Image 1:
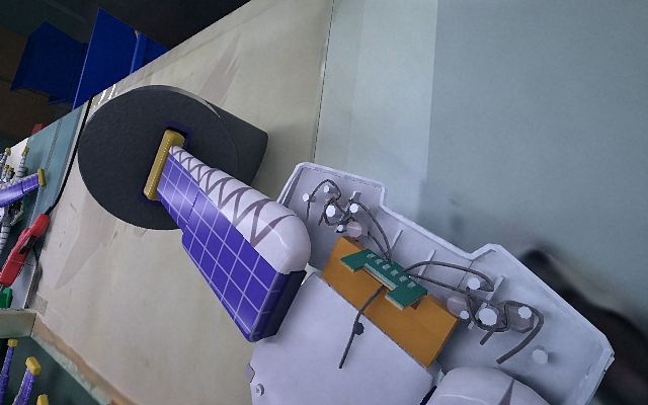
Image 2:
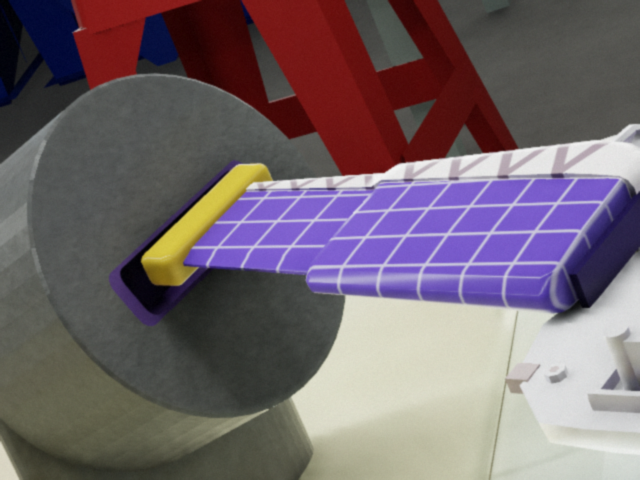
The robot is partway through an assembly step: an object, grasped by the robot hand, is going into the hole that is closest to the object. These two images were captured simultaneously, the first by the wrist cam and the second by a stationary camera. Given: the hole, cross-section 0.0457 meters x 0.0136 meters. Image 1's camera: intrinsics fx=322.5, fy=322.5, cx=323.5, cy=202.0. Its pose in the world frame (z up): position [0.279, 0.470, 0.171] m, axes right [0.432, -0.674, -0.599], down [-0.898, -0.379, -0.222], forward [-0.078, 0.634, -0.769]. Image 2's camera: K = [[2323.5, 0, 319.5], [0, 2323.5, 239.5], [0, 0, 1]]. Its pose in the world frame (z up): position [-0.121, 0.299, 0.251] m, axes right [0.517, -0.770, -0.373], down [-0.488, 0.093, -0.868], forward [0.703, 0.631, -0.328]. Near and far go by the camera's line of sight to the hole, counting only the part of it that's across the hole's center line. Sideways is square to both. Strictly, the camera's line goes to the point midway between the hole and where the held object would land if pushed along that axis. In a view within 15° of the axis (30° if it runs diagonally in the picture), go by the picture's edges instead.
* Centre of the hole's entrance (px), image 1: (165, 165)
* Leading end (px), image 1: (160, 162)
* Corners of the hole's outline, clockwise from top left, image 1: (167, 124), (191, 134), (164, 202), (139, 195)
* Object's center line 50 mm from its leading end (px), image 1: (200, 201)
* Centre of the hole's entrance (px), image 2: (194, 241)
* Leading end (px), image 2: (194, 223)
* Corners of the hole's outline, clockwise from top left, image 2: (115, 273), (231, 166), (268, 210), (154, 319)
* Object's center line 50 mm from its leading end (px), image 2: (360, 222)
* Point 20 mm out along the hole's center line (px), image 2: (238, 210)
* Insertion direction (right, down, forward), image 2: [-0.54, 0.34, 0.77]
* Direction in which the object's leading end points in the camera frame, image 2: [-0.76, 0.00, 0.65]
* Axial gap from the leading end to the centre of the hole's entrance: 3 mm
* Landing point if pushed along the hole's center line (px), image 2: (188, 227)
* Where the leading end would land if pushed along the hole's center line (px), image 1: (160, 161)

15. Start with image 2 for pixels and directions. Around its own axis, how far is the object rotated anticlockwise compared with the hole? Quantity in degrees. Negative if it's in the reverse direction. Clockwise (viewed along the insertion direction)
1

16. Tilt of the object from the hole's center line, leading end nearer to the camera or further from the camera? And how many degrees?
Nearer, 3 degrees

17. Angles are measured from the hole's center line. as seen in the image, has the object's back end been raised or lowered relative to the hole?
it's been lowered.

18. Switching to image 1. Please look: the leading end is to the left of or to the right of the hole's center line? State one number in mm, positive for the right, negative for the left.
-3

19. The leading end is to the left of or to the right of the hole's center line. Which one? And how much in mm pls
Left, 3 mm

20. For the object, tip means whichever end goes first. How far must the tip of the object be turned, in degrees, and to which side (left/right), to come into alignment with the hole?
24 degrees, right

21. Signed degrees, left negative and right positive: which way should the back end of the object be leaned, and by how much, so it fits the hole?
-24°
